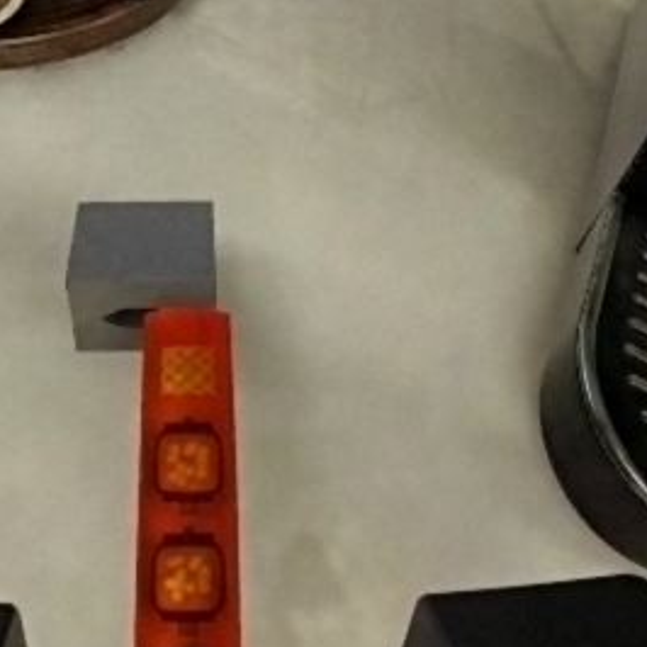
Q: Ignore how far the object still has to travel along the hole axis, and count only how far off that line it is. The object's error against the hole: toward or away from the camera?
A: Toward

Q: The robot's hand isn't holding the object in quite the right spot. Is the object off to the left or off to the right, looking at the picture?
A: It's off to the right.

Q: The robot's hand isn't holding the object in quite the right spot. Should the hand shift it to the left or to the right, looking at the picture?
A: It should shift it to the left.

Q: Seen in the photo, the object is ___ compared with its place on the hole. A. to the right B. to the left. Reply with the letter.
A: A

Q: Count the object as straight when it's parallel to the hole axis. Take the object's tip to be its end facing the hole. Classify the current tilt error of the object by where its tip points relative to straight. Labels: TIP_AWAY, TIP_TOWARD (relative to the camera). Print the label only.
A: TIP_TOWARD

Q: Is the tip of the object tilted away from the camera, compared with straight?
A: No

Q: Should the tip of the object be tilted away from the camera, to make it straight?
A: Yes
